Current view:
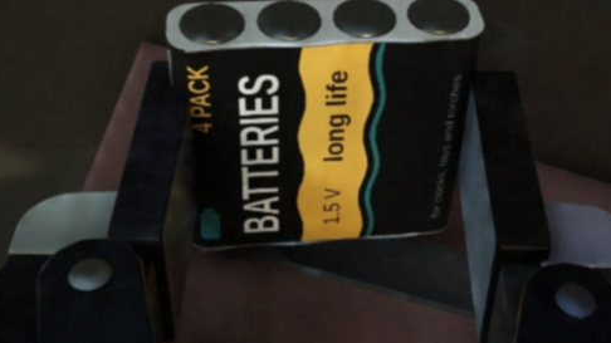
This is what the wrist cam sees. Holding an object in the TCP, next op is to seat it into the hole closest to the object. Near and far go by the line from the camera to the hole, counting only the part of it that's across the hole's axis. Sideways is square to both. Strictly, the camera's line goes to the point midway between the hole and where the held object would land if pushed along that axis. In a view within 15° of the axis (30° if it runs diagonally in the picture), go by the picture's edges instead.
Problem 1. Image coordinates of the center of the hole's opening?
(399, 264)
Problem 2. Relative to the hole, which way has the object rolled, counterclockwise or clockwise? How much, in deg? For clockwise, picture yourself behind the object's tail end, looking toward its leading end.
13° counterclockwise
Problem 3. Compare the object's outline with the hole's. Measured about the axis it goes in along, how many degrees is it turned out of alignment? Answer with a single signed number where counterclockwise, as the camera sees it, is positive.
+13 degrees
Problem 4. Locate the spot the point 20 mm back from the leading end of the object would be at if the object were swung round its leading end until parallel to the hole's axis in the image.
(356, 144)
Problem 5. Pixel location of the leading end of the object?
(319, 220)
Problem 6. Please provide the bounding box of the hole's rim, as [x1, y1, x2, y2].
[273, 205, 515, 324]
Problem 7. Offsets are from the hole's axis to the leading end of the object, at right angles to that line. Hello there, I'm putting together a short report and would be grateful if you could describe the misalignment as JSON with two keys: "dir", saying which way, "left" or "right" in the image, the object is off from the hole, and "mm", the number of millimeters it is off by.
{"dir": "left", "mm": 16.0}
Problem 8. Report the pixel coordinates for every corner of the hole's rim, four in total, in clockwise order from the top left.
(283, 205), (513, 271), (515, 324), (273, 257)
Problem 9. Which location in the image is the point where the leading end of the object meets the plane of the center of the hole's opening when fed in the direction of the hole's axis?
(307, 245)
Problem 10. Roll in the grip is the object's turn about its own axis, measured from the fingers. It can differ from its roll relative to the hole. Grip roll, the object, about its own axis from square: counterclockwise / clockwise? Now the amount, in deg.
7° counterclockwise
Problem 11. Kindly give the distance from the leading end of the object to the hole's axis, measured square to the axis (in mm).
17.3
